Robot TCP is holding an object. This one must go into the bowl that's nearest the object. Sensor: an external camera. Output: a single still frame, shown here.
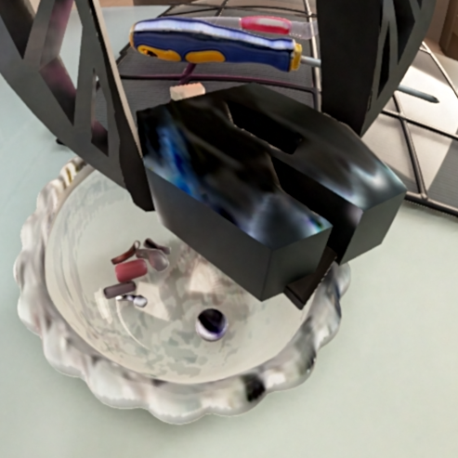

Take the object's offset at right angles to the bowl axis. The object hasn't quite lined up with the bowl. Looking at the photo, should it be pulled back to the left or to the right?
It should be pulled back to the left.
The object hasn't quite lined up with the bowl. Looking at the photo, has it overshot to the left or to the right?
It has overshot to the right.
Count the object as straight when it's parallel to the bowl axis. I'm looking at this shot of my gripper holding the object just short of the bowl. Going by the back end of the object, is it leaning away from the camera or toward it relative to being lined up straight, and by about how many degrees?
Away from the camera, 2.4°
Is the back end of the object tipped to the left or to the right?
left
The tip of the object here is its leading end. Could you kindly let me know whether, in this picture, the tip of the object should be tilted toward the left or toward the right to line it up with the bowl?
The tip should be tilted toward the left.
